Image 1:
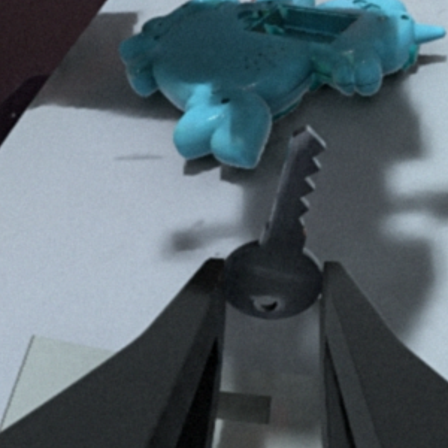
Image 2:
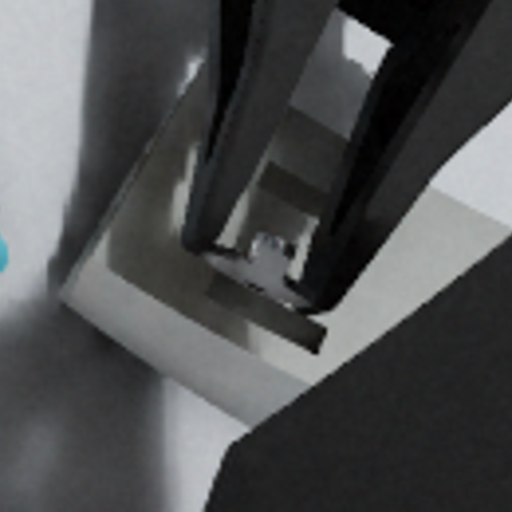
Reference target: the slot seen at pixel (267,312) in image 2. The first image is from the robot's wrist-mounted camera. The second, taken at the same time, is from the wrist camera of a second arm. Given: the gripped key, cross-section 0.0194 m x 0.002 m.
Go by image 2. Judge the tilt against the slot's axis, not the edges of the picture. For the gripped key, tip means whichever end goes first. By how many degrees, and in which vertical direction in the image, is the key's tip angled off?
14° up
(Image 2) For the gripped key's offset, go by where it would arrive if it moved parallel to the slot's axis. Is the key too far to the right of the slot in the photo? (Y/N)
N
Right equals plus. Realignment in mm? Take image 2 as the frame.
7.6 mm
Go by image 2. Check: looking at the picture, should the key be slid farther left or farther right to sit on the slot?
Farther right
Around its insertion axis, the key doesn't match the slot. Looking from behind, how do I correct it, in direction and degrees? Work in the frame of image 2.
Clockwise by 2°
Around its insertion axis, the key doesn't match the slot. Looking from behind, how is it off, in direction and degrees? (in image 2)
Counter-clockwise by 2°
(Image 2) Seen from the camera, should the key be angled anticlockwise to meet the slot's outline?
No
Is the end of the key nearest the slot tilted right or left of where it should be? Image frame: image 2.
right
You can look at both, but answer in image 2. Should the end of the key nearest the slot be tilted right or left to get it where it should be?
left
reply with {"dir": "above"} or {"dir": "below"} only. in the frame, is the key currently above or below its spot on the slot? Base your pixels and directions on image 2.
{"dir": "below"}
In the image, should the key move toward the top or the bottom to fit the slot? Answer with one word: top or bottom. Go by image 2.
top
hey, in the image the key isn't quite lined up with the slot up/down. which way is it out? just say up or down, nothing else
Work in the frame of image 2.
down
